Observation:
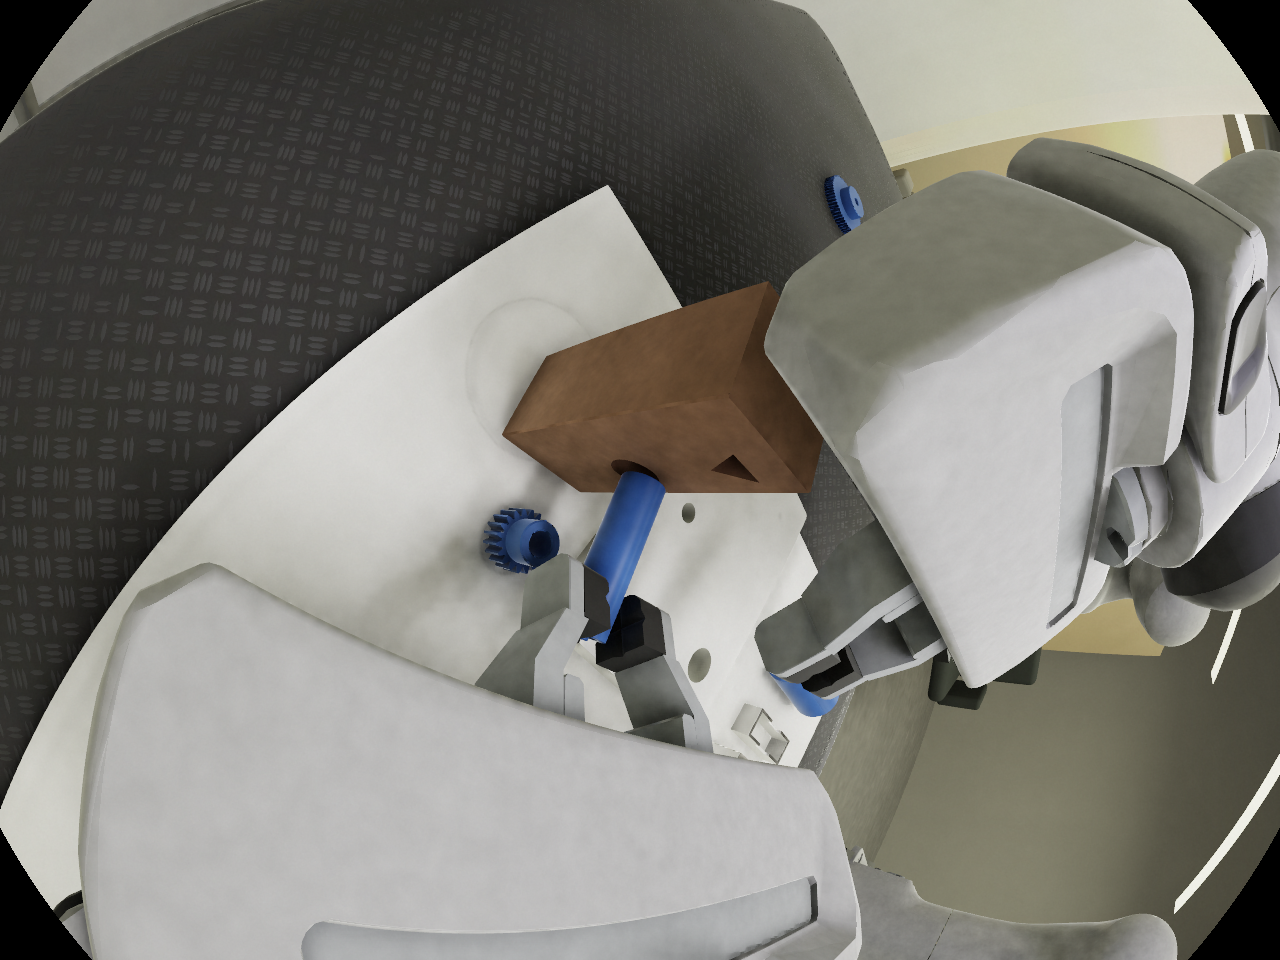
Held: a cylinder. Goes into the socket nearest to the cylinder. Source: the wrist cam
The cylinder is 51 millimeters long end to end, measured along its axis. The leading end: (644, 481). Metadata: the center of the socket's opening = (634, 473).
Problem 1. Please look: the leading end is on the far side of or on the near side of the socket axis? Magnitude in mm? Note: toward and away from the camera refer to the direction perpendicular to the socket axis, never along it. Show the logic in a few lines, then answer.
Leading end at (644, 481), socket at (634, 473)
Gap along the axis ≈ 1.8 mm
Pushed straight in, it lands at (646, 476)
Its miss has a component of 1.3 px to the near side
Scale that way ≈ 1.19 px/mm
Offset = 1.3 / 1.19 = 1.1 mm
Answer: Near side, 1.1 mm
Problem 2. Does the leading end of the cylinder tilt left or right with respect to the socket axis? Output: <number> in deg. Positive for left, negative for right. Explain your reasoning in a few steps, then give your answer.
Leading end at (644, 481)
30 mm back along its center line: (607, 570)
If it were straight, that would be at (606, 571)
The difference has a component of 0.6 px right
At about 3.46 px/mm, that's 0.6 / 3.46 = 0.2 mm
Its tail end leans asin(0.2 / 30) = 0° that way
Answer: 0
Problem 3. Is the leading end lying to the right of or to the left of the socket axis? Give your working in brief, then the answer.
Leading end at (644, 481), socket at (634, 473)
Gap along the axis ≈ 1.8 mm
Pushed straight in, it lands at (646, 476)
Its miss has a component of 12.0 px right
Scale that way ≈ 3.23 px/mm
Offset = 12.0 / 3.23 = 3.7 mm
Answer: Right
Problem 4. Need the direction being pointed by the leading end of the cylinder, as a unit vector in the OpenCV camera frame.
[0.36, -0.86, 0.37]
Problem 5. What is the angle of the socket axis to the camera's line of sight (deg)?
68 degrees
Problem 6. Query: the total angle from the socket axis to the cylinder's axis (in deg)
1 degree
